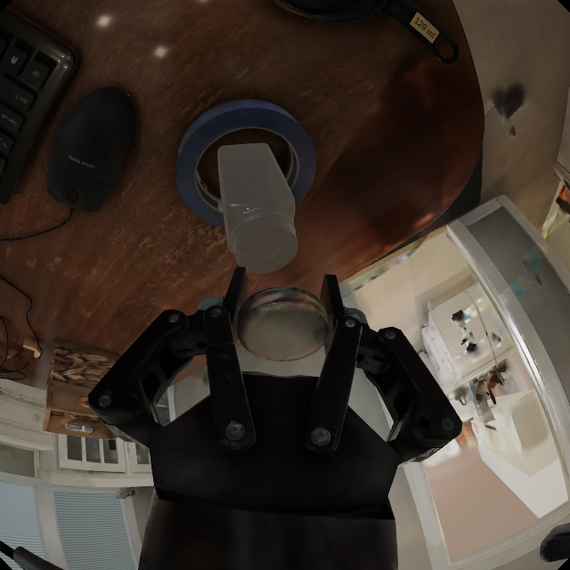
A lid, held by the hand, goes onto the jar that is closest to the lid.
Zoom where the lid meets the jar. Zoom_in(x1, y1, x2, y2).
zoom_in(170, 200, 380, 410)
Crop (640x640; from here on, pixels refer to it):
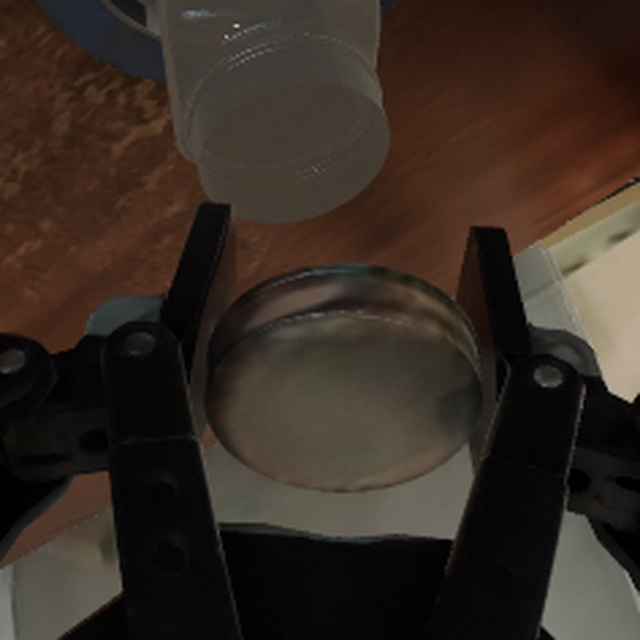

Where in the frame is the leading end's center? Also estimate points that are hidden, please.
(343, 365)

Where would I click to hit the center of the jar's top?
(295, 159)

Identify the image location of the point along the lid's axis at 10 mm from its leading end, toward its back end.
(343, 412)

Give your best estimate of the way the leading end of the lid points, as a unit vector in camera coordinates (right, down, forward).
[0.00, -0.63, 0.77]

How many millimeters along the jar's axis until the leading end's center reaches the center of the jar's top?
39 mm

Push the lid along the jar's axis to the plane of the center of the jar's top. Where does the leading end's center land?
(295, 190)

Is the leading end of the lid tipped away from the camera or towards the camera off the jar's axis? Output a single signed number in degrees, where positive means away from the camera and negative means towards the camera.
16

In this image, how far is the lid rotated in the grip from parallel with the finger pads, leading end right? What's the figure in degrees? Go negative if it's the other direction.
-2

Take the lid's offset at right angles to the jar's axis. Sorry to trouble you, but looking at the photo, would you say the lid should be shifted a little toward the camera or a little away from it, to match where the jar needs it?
toward

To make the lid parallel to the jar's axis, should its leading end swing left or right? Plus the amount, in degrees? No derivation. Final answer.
Left, 11°

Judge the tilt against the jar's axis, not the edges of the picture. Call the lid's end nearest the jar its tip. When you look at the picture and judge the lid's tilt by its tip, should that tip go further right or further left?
The tip should go further left.
